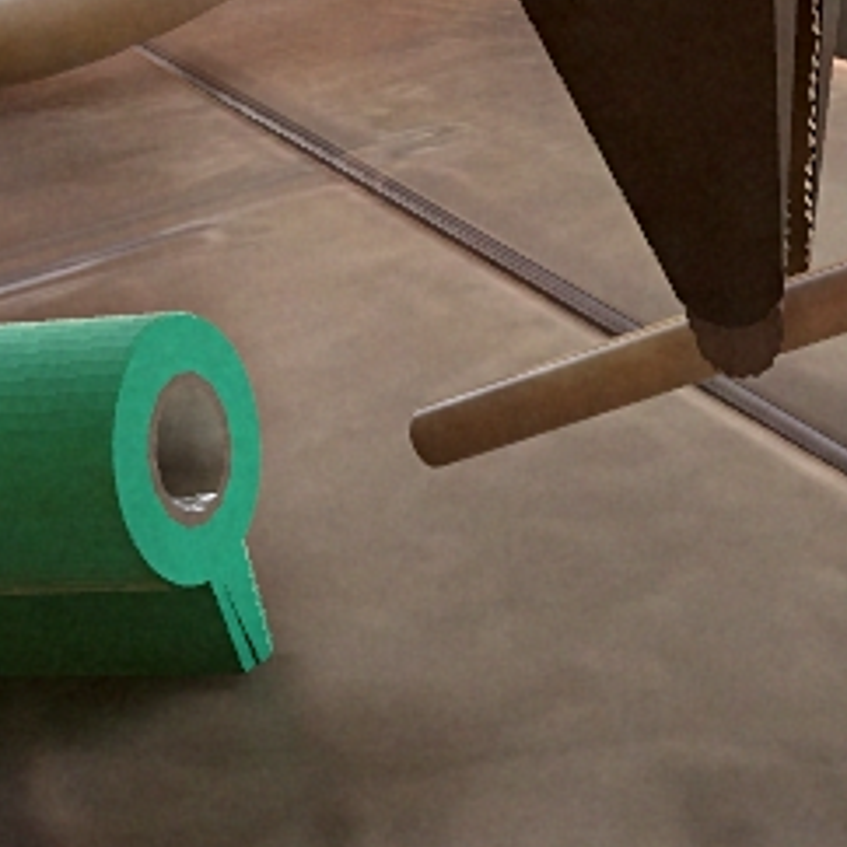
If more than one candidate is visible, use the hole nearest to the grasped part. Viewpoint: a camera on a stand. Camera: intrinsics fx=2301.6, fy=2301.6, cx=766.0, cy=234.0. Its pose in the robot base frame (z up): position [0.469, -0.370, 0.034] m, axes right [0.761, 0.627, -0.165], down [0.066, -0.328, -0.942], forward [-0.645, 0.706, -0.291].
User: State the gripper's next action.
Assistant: Tilt the grasped part's tail end 13° toward the bottom of the picture and 7° further from the camera, pivoting on its leading end. Then guide it straight in.
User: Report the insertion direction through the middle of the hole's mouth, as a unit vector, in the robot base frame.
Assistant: [-0.91, -0.41, 0.00]
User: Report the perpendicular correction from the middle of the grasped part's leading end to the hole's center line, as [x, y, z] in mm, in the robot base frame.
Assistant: [-0.1, 0.3, 0.0]
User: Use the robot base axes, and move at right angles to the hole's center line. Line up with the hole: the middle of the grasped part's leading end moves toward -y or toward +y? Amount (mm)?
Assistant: 0.3 mm +y
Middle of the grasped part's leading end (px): (426, 438)
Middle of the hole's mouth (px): (191, 449)
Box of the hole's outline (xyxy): [155, 386, 224, 512]
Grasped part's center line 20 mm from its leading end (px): (653, 361)
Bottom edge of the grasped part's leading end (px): (433, 470)
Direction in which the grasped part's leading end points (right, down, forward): [-0.87, 0.31, 0.38]
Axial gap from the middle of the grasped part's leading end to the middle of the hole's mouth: 20.2 mm
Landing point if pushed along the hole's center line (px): (189, 450)
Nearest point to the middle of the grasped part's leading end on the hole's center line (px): (427, 436)
